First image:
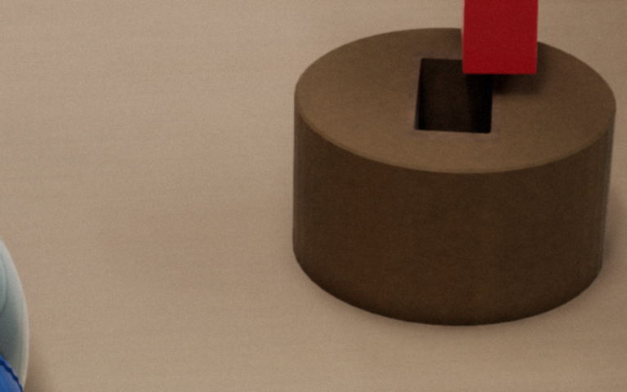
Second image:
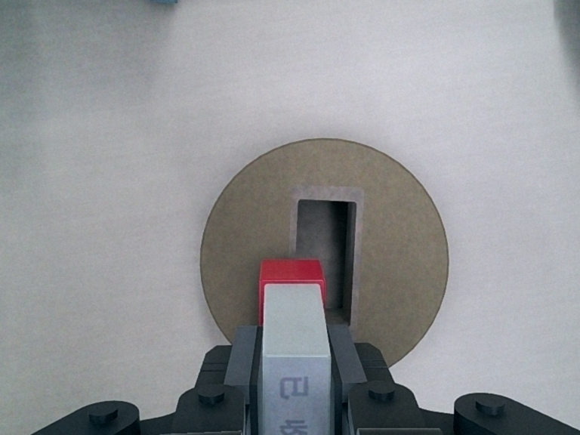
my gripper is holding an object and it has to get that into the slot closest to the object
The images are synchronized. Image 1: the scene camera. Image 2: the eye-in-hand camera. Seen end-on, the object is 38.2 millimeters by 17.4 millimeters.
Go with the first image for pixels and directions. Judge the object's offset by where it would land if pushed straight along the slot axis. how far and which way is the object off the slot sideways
9.7 mm right

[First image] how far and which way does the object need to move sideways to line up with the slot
9.7 mm left

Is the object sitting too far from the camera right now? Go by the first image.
Yes

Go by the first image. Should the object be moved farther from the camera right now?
No

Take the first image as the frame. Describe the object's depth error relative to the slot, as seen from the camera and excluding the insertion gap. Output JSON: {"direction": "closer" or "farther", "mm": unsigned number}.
{"direction": "farther", "mm": 17.3}

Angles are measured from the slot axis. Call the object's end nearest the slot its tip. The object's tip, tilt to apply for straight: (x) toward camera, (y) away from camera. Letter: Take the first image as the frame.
y

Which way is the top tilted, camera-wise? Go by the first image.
Away from the camera.

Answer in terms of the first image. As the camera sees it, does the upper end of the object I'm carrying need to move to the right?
Yes

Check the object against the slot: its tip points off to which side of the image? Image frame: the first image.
Right

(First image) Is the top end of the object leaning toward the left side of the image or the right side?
Left side
